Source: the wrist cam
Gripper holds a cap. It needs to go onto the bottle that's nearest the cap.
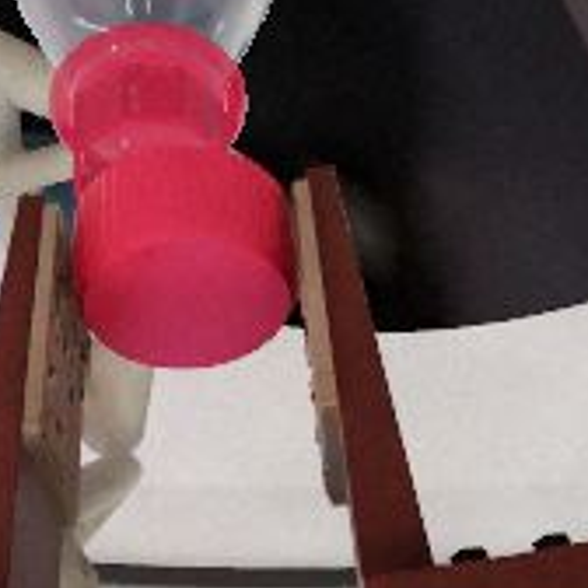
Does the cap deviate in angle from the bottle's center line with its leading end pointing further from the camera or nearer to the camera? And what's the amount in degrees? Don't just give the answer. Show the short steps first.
Leading end at (182,222)
10 mm back along its center line: (185,275)
If it were straight, that would be at (185,274)
The difference has a component of 0.9 px further from the camera
At about 4.93 px/mm, that's 0.9 / 4.93 = 0.2 mm
Its tail end leans asin(0.2 / 10) = 1° that way, so its leading end points nearer to the camera
Final answer: nearer, 1 deg
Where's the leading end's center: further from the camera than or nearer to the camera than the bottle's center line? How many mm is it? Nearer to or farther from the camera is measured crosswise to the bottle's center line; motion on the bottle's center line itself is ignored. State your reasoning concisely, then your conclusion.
Leading end at (182,222), bottle at (150,174)
Gap along the axis ≈ 14.0 mm
Pushed straight on, it lands at (178,157)
Its miss has a component of 16.4 px nearer to the camera
Scale that way ≈ 4.87 px/mm
Offset = 16.4 / 4.87 = 3.4 mm
Final answer: nearer, 3.4 mm
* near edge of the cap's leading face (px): (179,144)
